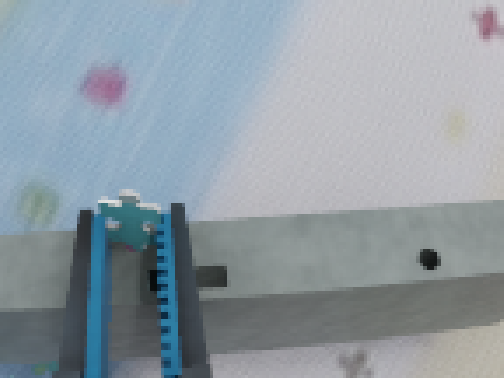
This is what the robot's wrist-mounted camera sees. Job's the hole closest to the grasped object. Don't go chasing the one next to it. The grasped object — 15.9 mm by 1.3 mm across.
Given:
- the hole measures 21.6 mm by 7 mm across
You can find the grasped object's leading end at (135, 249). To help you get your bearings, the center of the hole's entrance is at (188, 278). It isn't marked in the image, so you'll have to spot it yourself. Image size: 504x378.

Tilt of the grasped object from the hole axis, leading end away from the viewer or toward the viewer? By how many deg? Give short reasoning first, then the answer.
If it were straight, the grasped object would be seen about 31° from end-on
It's seen about 27° from end-on
Its back end leans 31 - 27 = 4° toward the viewer, so its leading end points away from the viewer
So: Away, 4°
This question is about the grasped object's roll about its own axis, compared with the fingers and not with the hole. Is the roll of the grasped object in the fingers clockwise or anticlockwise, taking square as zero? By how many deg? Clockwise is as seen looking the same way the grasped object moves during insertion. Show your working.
Across its leading end, its midline runs from (126, 248) to (145, 250)
Square in the fingers, that would run from (126, 249) to (145, 248)
So it's rolled about 12° clockwise
So: Clockwise, 12°
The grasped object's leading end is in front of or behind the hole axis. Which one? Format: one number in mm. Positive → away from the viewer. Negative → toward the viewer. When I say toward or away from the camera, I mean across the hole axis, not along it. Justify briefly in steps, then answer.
Leading end at (135, 249), hole at (188, 278)
Gap along the axis ≈ 3.6 mm
Pushed straight in, it lands at (136, 255)
Its miss has a component of 27.8 px away from the viewer
Scale that way ≈ 3.17 px/mm
Offset = 27.8 / 3.17 = 8.8 mm
So: +8.8
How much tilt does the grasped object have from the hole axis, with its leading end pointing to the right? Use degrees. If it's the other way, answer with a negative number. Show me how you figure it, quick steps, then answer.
Leading end at (135, 249)
20 mm back along its center line: (130, 212)
If it were straight, that would be at (128, 208)
The difference has a component of 1.3 px to the right
At about 4.05 px/mm, that's 1.3 / 4.05 = 0.3 mm
Its back end leans asin(0.3 / 20) = 1° that way, so its leading end points to the left
So: -1
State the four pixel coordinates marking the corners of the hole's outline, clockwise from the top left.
(148, 269), (226, 264), (228, 287), (148, 292)
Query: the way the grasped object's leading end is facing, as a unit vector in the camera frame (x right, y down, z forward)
[0.09, 0.50, 0.86]
